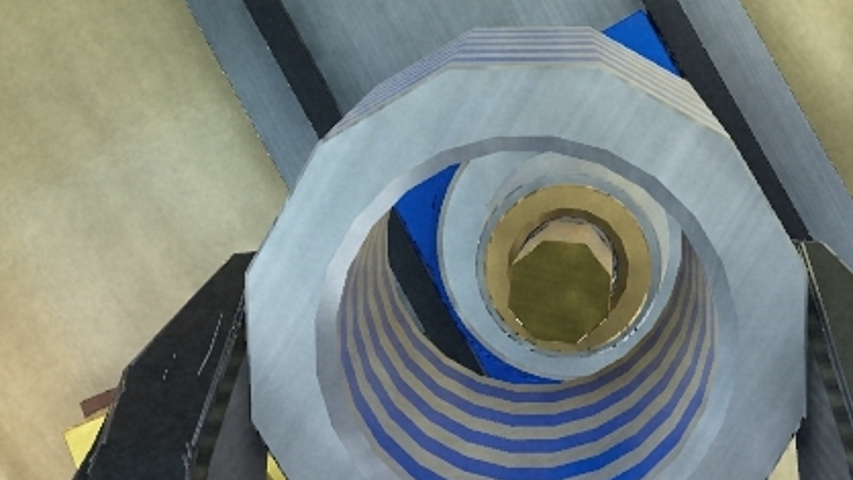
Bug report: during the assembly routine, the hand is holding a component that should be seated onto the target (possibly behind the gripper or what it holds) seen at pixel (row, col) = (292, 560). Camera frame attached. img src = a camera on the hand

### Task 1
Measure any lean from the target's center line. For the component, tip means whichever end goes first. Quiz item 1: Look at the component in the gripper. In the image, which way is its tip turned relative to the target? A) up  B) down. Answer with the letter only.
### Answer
A
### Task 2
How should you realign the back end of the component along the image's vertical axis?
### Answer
Tilt it up
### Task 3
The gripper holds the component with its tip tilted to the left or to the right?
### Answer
The tip is tilted to the left.
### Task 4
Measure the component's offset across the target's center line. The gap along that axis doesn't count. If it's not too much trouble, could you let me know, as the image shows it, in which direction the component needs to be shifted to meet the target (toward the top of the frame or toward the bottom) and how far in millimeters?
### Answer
Toward the bottom of the frame, 6.5 mm
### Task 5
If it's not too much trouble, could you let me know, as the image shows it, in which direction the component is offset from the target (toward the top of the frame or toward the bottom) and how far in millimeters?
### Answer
Toward the top of the frame, 6.5 mm
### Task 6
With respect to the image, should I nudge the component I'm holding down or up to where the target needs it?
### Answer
down
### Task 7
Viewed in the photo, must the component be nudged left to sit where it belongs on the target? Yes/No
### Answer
No
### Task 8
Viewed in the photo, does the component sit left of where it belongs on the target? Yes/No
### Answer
Yes
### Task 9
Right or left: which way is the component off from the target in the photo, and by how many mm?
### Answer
Left, 2.6 mm
